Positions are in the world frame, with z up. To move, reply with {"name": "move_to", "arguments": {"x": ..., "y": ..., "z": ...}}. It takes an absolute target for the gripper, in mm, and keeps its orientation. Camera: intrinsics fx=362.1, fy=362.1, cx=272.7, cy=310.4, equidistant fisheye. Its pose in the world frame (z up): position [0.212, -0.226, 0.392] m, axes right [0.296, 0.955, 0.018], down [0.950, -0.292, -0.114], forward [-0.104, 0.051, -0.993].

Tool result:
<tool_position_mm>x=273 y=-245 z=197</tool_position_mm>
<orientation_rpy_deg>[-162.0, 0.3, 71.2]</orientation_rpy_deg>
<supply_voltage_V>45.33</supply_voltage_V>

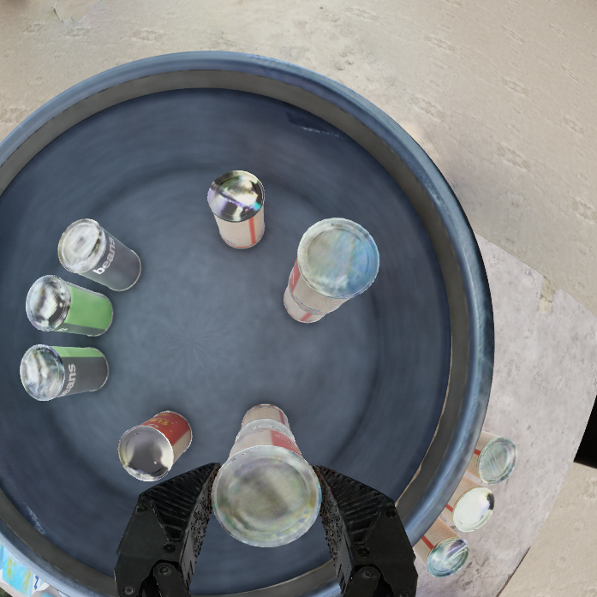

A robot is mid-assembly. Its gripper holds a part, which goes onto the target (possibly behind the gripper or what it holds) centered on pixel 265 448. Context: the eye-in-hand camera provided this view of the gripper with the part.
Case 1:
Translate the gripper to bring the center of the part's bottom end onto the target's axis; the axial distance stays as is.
{"name": "move_to", "arguments": {"x": 275, "y": -246, "z": 197}}
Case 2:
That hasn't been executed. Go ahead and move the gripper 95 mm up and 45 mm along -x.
{"name": "move_to", "arguments": {"x": 228, "y": -245, "z": 292}}
